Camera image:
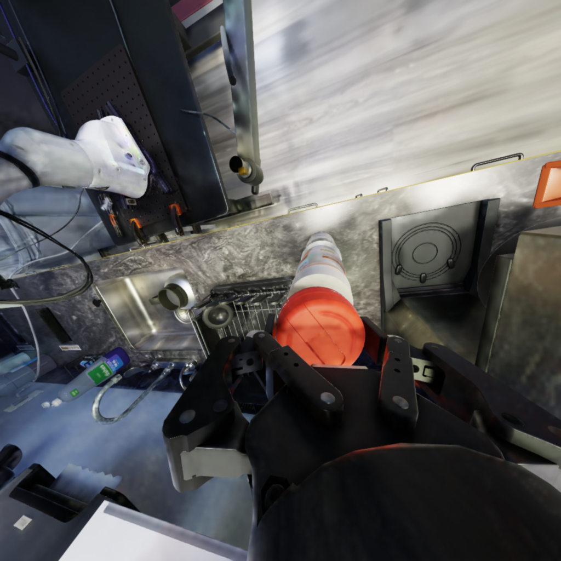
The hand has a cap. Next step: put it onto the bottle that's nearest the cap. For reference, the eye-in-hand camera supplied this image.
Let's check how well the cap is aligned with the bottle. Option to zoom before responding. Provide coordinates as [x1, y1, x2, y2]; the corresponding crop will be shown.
[250, 230, 410, 390]
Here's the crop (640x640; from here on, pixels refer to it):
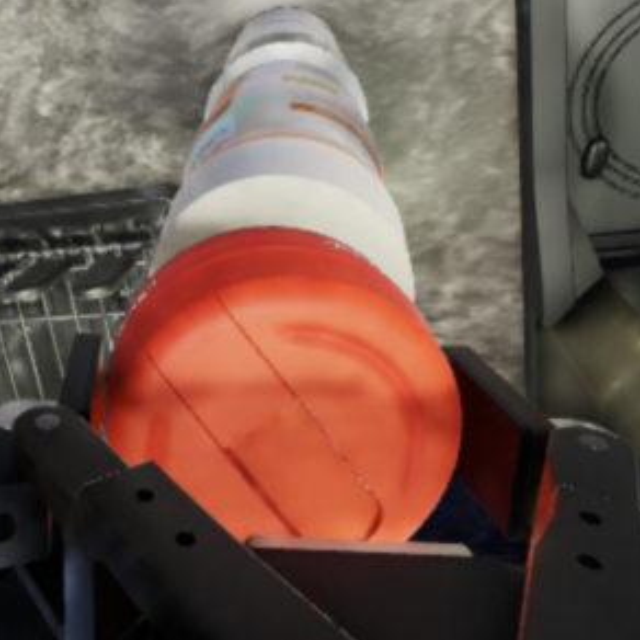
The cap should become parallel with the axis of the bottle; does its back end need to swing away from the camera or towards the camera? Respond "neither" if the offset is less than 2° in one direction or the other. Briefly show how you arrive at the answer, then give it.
If it were straight, the cap would be seen about 35° from end-on
It's seen about 31° from end-on
Its back end leans 35 - 31 = 4° towards the camera, so its leading end points away from the camera
Final answer: Away
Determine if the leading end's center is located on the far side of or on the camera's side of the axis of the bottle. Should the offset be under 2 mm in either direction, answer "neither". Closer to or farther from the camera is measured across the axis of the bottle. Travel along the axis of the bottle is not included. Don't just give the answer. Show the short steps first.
Leading end at [260, 372], bottle at [274, 302]
Gap along the axis ≈ 12.1 mm
Pushed straight on, it lands at [261, 344]
Its miss has a component of 43.4 px away from the camera
Scale that way ≈ 3.39 px/mm
Offset = 43.4 / 3.39 = 12.8 mm
Final answer: Far side
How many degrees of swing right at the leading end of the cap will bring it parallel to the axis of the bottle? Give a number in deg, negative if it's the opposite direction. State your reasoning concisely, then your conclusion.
Leading end at [260, 372]
30 mm back along its center line: [284, 449]
If it were straight, that would be at [255, 458]
The difference has a component of 28.5 px right
At about 5.07 px/mm, that's 28.5 / 5.07 = 5.6 mm
Its back end leans asin(5.6 / 30) = 11° that way, so its leading end points left
Final answer: +11
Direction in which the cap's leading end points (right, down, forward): [0.03, -0.28, 0.96]
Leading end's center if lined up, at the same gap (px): [273, 327]
